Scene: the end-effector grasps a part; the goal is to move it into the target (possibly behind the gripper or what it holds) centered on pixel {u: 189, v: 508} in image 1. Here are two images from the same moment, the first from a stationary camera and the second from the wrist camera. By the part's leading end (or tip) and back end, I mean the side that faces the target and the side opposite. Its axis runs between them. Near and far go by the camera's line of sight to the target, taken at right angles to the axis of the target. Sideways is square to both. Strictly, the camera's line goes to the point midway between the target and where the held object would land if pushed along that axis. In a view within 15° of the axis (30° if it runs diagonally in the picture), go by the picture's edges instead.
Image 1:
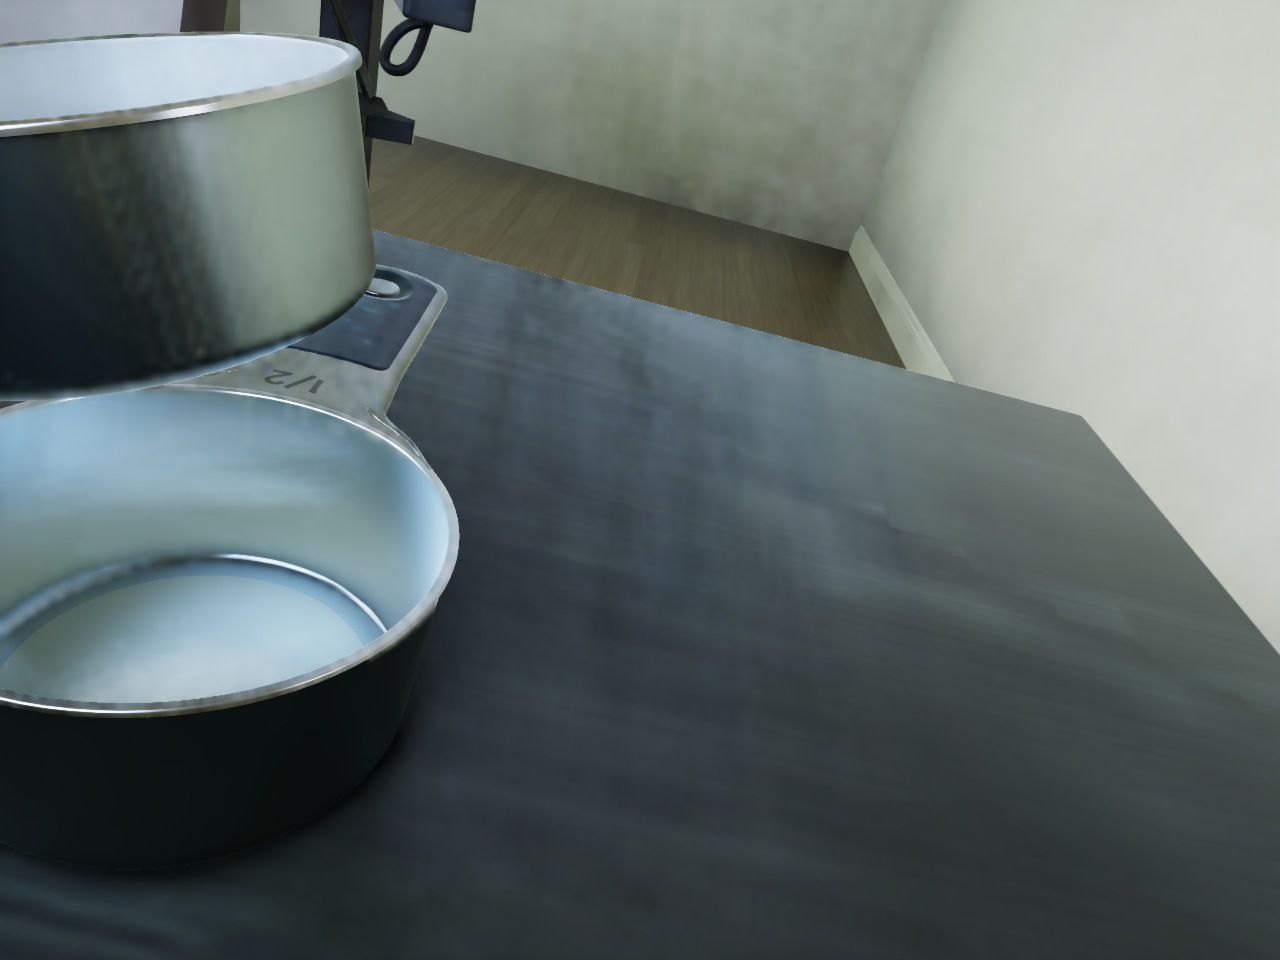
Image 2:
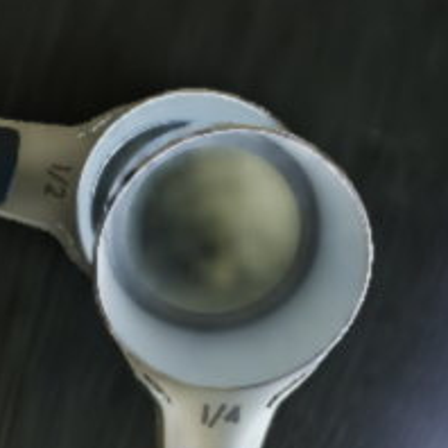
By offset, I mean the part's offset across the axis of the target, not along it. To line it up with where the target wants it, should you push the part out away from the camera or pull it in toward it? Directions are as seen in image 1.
Pull in
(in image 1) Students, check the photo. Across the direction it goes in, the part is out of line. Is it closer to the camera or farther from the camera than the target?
Farther
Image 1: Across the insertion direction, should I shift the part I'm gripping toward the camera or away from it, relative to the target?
I should shift it toward the camera.
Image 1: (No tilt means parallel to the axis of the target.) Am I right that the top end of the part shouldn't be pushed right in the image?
No
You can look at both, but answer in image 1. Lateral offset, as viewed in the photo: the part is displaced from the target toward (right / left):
Left
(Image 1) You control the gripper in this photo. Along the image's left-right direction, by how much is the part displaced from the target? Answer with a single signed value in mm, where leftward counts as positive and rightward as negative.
+3.6 mm
